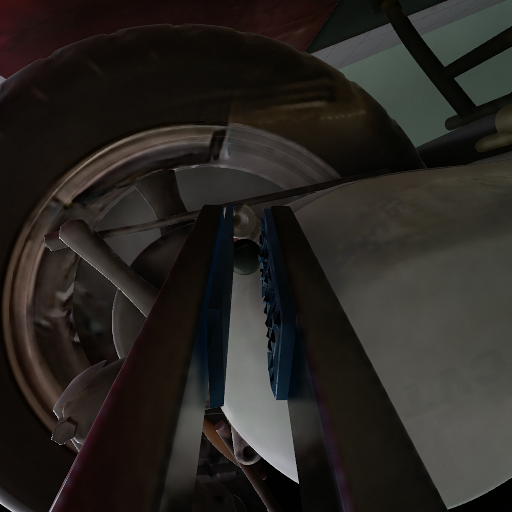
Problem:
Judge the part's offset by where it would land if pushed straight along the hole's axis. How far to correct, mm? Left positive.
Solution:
-2.7 mm
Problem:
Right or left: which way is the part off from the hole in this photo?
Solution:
It's off to the left.
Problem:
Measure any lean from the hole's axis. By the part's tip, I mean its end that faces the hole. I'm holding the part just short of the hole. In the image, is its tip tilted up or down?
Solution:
Up
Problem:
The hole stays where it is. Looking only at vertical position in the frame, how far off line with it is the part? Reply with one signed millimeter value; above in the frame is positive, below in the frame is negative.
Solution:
-10.3 mm
